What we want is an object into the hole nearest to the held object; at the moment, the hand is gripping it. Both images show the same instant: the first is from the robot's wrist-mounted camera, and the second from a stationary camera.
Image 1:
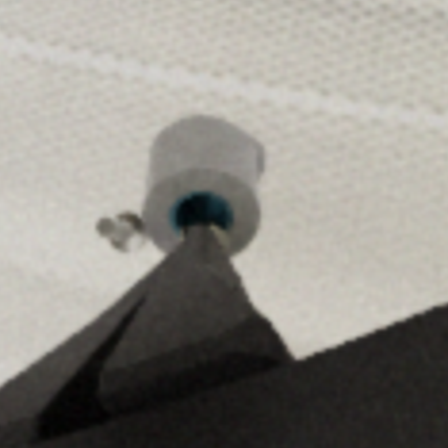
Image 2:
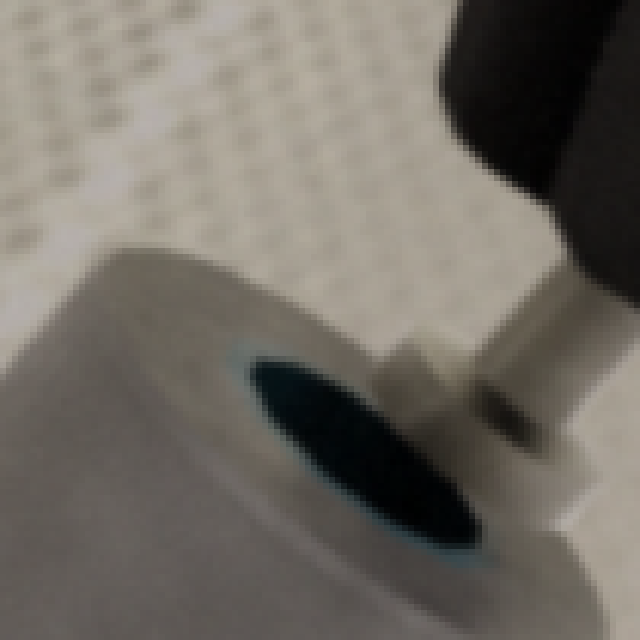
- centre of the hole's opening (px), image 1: (201, 218)
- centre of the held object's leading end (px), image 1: (204, 235)
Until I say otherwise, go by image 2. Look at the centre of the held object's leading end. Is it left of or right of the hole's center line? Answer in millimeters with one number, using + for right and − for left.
2.5
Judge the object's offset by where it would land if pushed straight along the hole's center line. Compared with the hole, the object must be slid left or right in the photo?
Left
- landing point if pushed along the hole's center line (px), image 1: (204, 229)
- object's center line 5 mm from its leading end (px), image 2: (553, 353)
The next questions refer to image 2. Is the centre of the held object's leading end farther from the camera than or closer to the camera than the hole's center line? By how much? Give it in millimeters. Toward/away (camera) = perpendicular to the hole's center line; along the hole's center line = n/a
1.1 mm farther
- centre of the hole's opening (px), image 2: (368, 454)
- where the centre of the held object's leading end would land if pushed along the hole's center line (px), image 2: (429, 492)
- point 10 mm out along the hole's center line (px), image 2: (545, 258)
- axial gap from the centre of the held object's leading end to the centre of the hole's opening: 2.2 mm
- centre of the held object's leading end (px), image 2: (467, 450)
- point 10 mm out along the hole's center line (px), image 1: (200, 247)
